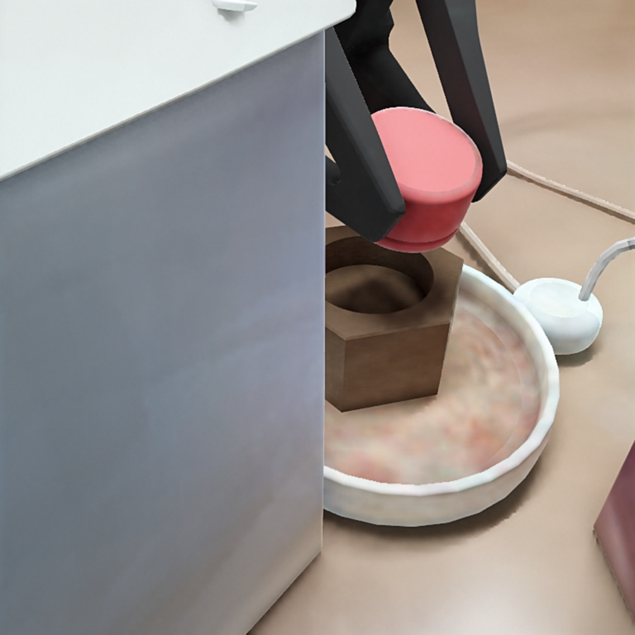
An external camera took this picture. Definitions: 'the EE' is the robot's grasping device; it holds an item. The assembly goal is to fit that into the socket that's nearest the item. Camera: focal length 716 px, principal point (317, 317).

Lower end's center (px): (398, 203)
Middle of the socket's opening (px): (370, 272)
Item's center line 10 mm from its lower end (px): (410, 174)
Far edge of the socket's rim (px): (374, 236)
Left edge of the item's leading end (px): (336, 188)
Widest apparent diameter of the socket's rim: 127 px
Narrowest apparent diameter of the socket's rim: 78 px
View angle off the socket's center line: 52°
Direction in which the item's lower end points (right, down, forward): [-0.19, 0.56, 0.81]
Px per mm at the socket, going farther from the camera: 2.2
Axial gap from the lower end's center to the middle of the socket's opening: 25.2 mm
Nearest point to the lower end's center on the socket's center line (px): (376, 194)
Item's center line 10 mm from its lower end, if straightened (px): (402, 167)
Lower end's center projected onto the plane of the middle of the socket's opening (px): (390, 281)
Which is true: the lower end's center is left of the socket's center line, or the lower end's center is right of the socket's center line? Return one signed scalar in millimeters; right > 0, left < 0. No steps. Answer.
5.8
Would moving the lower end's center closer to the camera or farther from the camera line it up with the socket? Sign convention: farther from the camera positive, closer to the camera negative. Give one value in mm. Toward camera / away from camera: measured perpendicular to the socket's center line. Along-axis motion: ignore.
3.4
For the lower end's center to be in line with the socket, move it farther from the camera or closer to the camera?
Farther
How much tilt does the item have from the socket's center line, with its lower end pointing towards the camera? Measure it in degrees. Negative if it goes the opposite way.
-13
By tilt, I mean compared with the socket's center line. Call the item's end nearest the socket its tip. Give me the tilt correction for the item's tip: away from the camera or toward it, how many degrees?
Toward the camera, 13°
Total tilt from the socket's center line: 17°
